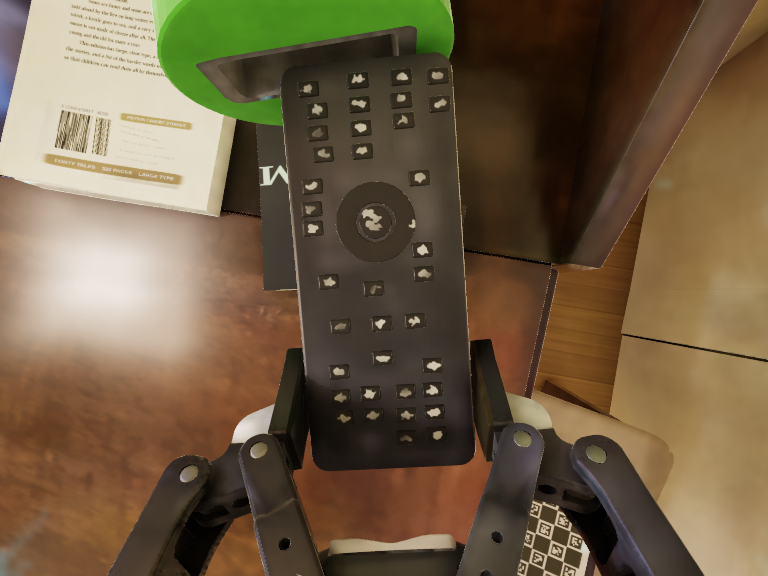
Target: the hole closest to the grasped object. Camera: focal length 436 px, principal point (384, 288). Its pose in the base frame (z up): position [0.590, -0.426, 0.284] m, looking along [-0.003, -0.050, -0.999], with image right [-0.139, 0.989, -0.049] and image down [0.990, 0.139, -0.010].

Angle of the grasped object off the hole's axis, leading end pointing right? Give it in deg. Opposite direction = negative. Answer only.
4

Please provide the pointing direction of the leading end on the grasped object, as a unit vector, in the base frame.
[-0.97, -0.21, 0.08]

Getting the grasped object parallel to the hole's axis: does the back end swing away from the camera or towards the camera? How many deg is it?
towards, 5°

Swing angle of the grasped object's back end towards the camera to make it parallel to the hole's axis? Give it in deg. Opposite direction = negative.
5

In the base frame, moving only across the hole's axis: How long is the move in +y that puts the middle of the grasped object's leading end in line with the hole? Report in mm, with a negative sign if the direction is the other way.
-17.3

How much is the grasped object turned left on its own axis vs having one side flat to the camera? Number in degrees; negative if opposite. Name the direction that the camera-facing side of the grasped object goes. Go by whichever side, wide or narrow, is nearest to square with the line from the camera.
4

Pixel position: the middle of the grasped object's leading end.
(366, 72)

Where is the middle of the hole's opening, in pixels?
(314, 69)

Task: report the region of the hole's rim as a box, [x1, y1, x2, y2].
[214, 32, 399, 99]

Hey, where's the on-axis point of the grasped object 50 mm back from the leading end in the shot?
(377, 213)

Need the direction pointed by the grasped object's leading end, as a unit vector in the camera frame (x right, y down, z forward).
[-0.07, -1.00, -0.06]

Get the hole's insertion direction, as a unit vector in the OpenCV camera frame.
[-0.14, -0.99, 0.02]

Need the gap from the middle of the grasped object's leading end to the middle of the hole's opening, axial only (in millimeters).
2.4 mm

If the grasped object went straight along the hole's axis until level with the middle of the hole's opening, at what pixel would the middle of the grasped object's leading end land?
(365, 65)

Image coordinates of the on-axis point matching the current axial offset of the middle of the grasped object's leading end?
(315, 76)
